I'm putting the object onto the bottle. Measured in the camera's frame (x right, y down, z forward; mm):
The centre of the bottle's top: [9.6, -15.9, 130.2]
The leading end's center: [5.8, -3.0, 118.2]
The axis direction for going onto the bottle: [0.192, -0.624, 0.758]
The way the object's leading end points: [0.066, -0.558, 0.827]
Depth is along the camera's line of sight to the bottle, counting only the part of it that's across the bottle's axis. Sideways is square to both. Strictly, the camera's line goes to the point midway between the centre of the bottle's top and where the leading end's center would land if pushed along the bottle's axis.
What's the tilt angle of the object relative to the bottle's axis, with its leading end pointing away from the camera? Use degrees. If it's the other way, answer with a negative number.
7
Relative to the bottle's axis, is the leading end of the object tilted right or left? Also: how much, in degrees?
left, 6°
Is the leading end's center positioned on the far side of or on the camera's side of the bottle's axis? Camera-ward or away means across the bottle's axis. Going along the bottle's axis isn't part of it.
far side
